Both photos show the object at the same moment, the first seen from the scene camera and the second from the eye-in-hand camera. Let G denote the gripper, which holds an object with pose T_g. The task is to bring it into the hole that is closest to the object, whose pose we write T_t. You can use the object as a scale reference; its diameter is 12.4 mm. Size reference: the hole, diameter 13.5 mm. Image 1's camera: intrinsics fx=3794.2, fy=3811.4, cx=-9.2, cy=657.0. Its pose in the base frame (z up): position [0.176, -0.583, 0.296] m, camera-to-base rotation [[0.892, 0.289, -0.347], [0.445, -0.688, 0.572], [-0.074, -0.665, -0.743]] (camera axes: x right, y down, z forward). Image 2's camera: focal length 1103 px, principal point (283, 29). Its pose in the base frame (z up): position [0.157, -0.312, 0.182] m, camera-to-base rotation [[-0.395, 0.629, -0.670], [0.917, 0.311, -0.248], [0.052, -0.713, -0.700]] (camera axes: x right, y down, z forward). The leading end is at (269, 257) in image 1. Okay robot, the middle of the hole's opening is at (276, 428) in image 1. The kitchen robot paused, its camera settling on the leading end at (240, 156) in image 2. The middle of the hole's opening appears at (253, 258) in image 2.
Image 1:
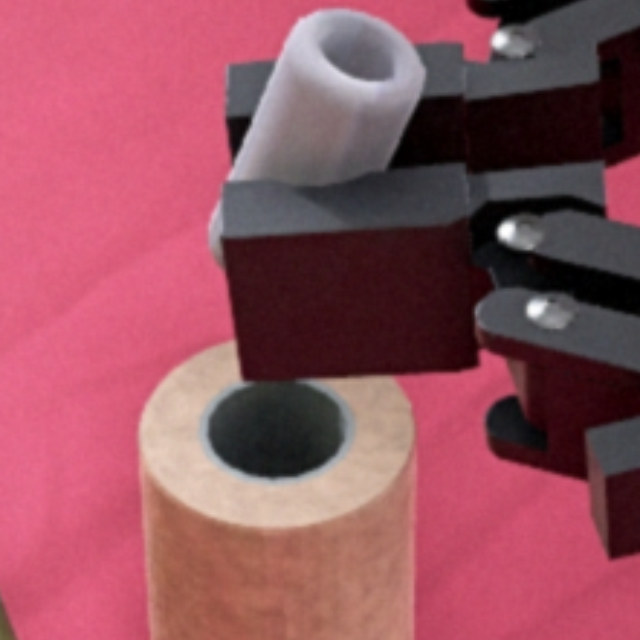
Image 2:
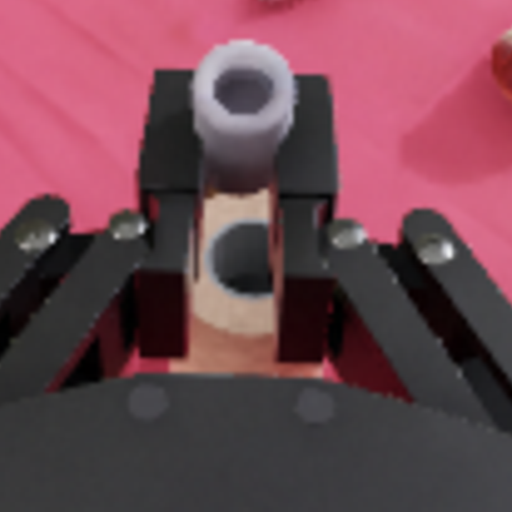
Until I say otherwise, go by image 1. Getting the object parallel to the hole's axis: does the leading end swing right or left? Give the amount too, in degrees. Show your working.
Leading end at (269, 257)
20 mm back along its center line: (341, 94)
If it were straight, that would be at (265, 85)
The difference has a component of 76.5 px right
At about 11.53 px/mm, that's 76.5 / 11.53 = 6.6 mm
Its top leans asin(6.6 / 20) = 19° that way, so its leading end points left
So: Right, 19°
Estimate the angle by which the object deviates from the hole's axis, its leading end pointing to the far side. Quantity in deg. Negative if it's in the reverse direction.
0
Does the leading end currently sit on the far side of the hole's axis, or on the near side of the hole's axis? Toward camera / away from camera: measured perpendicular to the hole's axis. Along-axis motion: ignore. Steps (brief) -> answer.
Image 1: leading end at (269, 257), hole at (276, 428)
Image 2: leading end at (240, 156), hole at (253, 258)
Let g be the gap along the axis, d the offset away from image 1's camera, and s the offset to the right in image 1
s ≈ -0.3 mm
In image 1 it looks 15.5 mm out along the axis: 0.71 g + 0.71 d = 15.5
In image 2 it looks -2.5 mm across the axis (right is positive): 1.0 d + 0.05 s = -2.5
Solving: g = 24.3 mm, d = -2.5 mm
So: Near side
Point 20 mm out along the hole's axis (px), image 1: (272, 274)
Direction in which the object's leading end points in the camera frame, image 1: [-0.26, 0.63, 0.73]
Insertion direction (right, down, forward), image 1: [0.07, 0.67, 0.74]
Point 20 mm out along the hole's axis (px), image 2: (257, 177)
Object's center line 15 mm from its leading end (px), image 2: (242, 116)
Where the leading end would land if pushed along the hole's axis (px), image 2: (236, 256)
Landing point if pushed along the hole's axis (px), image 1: (274, 447)
